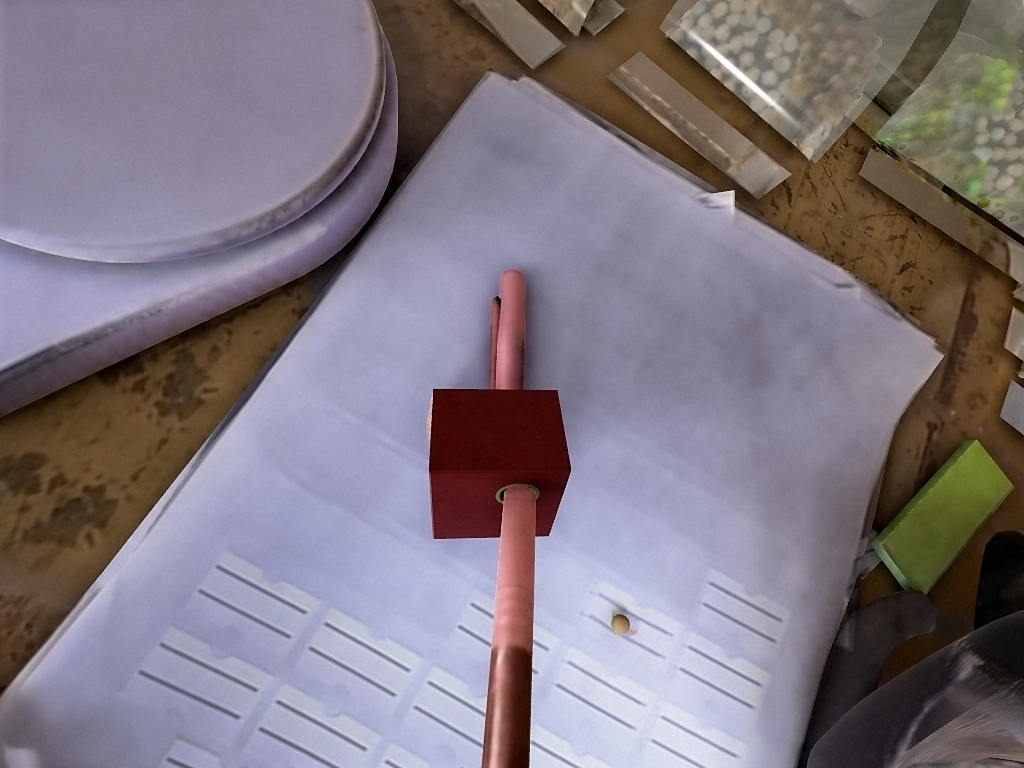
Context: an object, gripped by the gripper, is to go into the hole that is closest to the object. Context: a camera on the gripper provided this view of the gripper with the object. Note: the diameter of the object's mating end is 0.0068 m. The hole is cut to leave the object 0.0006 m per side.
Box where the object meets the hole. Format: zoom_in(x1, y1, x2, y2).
zoom_in(410, 400, 640, 630)
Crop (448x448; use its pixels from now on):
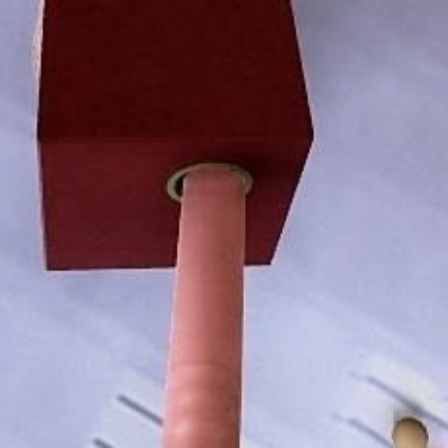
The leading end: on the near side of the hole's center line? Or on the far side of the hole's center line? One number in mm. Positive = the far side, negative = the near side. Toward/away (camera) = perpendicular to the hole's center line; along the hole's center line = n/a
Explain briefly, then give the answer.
Leading end at [214, 175], hole at [209, 185]
Gap along the axis ≈ 1.3 mm
Pushed straight in, it lands at [213, 165]
Its miss has a component of 19.8 px to the near side
Scale that way ≈ 4.51 px/mm
Offset = 19.8 / 4.51 = 4.4 mm
Answer: -4.4
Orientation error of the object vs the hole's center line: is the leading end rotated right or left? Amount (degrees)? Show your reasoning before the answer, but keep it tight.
Leading end at [214, 175]
20 mm back along its center line: [204, 358]
If it were straight, that would be at [231, 362]
The difference has a component of 26.5 px left
At about 10.58 px/mm, that's 26.5 / 10.58 = 2.5 mm
Its rear end leans asin(2.5 / 20) = 7° that way, so its leading end points right
Answer: 7° right
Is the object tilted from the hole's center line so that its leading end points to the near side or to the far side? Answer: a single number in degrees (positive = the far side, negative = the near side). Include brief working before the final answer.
If it were straight, the object would be seen about 61° from end-on
It's seen about 57° from end-on
Its rear end leans 61 - 57 = 4° to the near side, so its leading end points to the far side
Answer: 4
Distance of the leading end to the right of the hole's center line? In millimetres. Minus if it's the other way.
0.7
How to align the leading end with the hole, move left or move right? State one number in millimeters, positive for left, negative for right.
0.7
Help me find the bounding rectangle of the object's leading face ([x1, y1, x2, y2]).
[184, 158, 245, 192]
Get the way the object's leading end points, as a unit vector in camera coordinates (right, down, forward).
[0.06, -0.71, 0.71]
